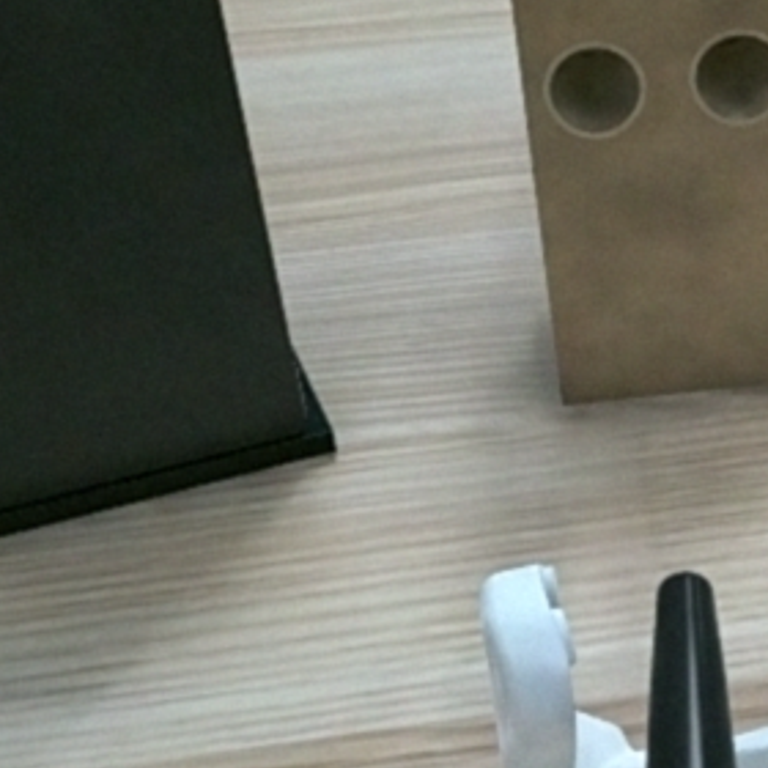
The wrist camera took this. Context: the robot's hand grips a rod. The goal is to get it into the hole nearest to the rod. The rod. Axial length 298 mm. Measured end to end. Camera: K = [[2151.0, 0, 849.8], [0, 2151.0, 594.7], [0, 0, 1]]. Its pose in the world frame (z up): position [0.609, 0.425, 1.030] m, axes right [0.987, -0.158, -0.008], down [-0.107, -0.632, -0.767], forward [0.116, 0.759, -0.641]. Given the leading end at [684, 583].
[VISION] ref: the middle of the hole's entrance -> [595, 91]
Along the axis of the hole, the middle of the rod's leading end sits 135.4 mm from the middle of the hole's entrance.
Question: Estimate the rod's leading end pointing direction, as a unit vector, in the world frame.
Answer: [0.08, 0.99, 0.11]
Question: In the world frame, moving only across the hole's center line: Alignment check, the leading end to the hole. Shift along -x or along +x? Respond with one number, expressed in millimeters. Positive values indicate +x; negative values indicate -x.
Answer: -2
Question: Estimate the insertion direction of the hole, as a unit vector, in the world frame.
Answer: [0.00, 1.00, 0.00]
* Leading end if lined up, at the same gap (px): [668, 585]
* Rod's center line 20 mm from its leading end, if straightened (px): [701, 690]
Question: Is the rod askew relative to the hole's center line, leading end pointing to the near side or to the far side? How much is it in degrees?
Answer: Near side, 6 deg
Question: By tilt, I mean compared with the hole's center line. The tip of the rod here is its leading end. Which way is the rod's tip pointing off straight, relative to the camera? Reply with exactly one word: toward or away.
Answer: toward
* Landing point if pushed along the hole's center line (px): [606, 89]
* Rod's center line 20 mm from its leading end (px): [689, 704]
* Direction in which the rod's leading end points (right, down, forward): [-0.08, -0.72, 0.69]
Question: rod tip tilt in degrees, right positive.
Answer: 5
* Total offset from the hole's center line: 2 mm
